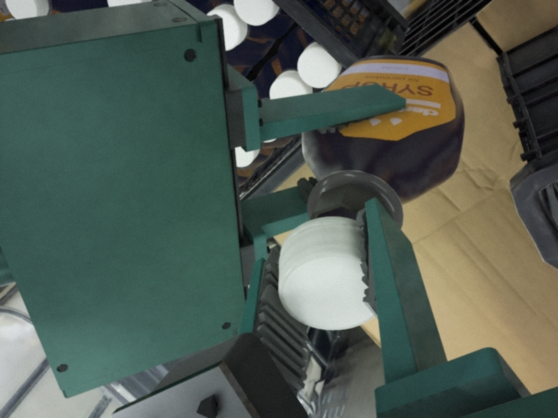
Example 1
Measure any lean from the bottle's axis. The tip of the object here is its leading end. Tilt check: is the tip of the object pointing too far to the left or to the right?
left

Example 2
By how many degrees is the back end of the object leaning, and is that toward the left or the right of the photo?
15°, toward the right.

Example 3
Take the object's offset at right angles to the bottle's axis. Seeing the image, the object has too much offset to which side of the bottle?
The left
